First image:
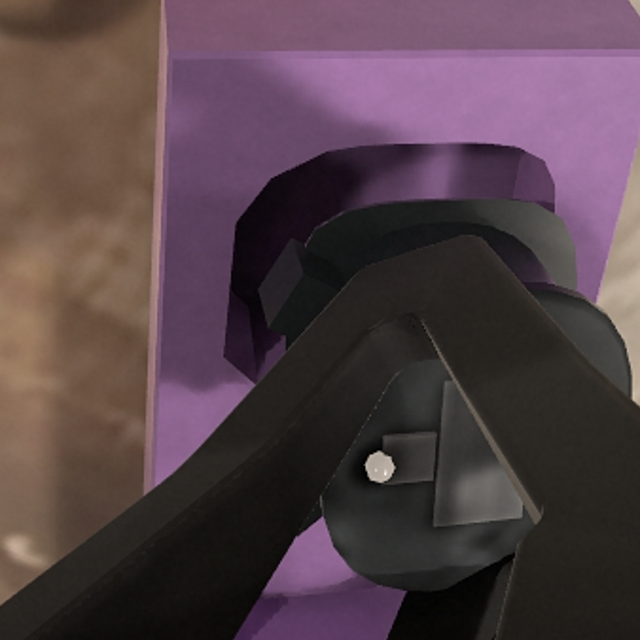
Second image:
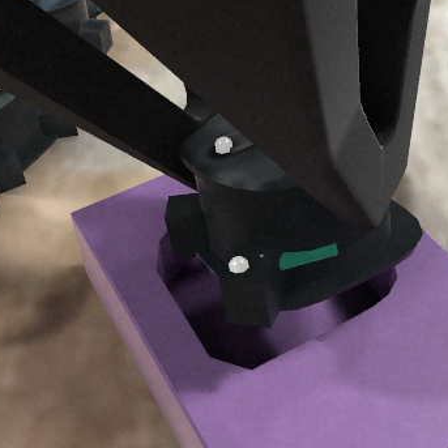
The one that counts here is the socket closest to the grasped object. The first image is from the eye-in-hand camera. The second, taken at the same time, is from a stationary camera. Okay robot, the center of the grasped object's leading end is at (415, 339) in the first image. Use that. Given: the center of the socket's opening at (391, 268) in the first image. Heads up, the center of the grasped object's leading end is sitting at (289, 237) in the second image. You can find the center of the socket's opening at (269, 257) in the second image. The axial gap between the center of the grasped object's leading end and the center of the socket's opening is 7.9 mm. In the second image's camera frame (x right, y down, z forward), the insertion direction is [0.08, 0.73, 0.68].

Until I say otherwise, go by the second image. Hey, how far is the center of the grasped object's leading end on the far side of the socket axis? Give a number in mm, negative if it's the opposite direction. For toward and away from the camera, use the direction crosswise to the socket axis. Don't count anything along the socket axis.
-2.3
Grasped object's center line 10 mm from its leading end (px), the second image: (281, 188)
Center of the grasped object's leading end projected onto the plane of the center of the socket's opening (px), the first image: (402, 291)
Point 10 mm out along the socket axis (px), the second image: (268, 219)

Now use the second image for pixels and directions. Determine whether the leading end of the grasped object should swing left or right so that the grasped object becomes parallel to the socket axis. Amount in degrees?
Left, 7°

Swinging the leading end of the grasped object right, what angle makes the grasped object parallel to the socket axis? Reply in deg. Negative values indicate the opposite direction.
-7
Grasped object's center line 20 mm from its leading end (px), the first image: (463, 443)

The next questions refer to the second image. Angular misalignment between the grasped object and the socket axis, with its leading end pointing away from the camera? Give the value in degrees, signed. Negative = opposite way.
-13
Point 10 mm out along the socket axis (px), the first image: (407, 329)
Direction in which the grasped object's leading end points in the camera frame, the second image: [0.18, 0.86, 0.47]
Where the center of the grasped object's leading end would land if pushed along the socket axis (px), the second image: (288, 266)
